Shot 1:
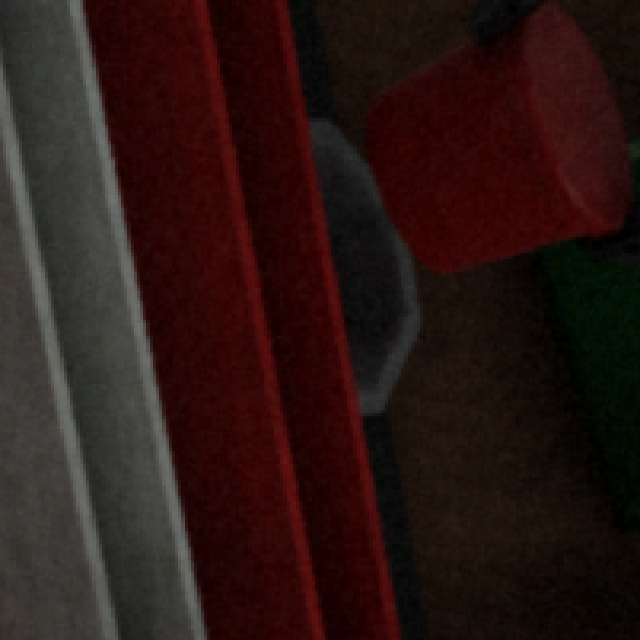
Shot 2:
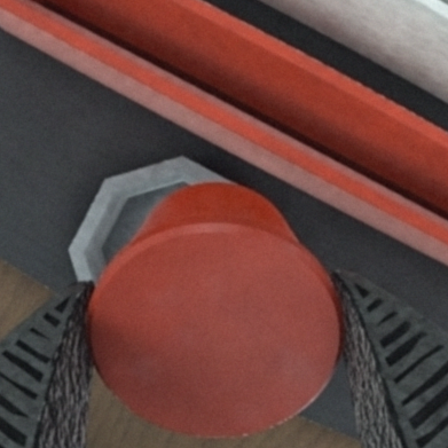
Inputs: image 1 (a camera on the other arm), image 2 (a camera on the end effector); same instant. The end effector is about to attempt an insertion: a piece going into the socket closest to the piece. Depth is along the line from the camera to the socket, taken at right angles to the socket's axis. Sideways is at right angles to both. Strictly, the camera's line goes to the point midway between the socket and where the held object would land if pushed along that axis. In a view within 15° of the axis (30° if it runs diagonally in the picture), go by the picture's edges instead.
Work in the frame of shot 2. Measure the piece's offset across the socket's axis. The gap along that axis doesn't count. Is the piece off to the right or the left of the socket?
It's off to the right.

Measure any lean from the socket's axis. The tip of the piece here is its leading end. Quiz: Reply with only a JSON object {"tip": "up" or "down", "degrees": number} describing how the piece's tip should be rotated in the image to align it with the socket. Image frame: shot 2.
{"tip": "down", "degrees": 18}

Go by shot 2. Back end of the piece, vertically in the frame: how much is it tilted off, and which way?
18°, down

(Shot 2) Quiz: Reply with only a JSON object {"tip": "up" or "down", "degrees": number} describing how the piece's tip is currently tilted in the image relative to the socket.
{"tip": "up", "degrees": 18}

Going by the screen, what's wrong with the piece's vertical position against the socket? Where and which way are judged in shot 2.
It's high
